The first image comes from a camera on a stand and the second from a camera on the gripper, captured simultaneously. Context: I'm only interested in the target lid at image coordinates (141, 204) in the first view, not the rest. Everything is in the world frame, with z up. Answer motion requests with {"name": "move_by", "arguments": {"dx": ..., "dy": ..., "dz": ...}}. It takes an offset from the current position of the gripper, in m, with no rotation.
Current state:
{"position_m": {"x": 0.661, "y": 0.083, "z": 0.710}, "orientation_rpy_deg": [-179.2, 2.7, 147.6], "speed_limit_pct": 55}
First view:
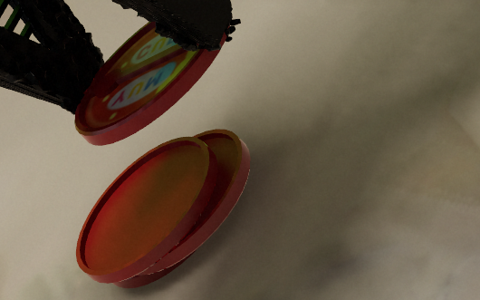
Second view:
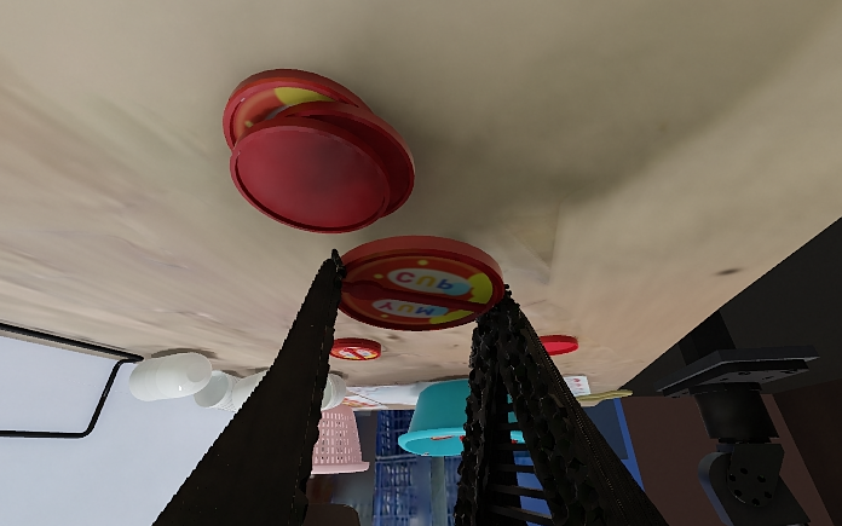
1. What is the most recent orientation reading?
[-179.2, 2.7, 147.6]

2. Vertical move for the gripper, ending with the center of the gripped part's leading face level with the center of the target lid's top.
{"name": "move_by", "arguments": {"dx": 0.000, "dy": 0.000, "dz": -0.032}}
